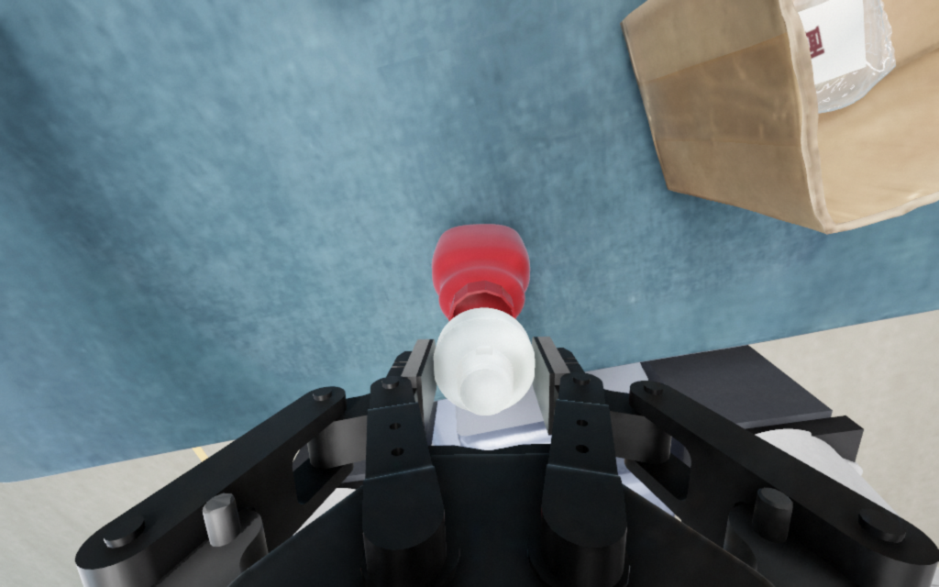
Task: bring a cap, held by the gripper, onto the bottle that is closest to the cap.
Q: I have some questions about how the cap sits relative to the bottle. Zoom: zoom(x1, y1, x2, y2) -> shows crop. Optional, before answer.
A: zoom(370, 230, 570, 430)
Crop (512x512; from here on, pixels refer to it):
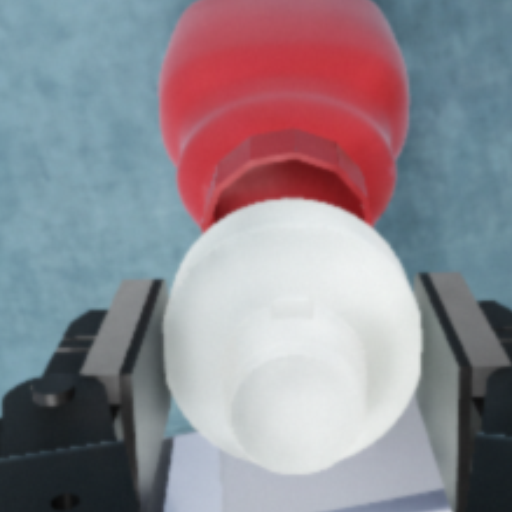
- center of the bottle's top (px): (288, 232)
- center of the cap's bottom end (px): (290, 314)
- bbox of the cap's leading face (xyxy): [170, 198, 411, 424]
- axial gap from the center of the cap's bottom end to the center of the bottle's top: 34.2 mm
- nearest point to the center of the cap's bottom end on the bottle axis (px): (291, 325)
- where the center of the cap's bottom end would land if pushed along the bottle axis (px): (287, 223)
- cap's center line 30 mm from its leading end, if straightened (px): (294, 429)

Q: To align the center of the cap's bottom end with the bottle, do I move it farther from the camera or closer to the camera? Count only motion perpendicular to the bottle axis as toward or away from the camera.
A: farther

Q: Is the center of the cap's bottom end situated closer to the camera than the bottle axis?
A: yes

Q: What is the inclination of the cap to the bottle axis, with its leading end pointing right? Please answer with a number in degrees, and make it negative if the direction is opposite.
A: 0

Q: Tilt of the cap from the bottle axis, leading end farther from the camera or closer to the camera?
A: farther

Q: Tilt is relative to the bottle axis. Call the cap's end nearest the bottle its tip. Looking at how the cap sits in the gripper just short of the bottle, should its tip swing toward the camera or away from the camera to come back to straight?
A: Its tip should swing 10° toward the camera.
